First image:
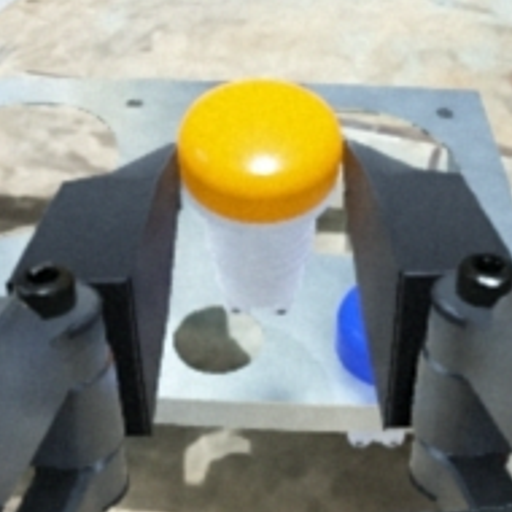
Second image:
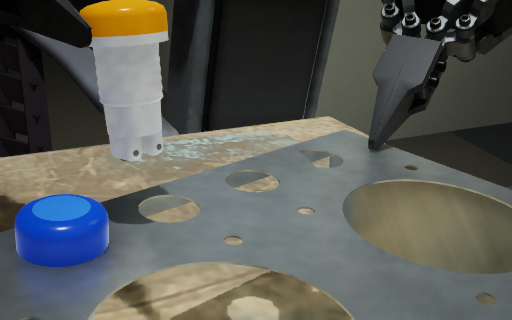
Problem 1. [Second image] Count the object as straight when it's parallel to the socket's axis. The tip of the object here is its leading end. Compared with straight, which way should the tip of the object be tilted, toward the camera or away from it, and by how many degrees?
Away from the camera, 7°
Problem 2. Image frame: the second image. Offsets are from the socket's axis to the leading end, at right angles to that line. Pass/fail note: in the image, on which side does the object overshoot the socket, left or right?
Left
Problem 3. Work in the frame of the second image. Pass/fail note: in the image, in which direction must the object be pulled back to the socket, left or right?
Right
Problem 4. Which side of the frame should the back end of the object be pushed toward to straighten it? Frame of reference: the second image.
Right
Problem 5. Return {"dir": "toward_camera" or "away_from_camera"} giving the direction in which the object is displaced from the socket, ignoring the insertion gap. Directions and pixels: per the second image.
{"dir": "toward_camera"}
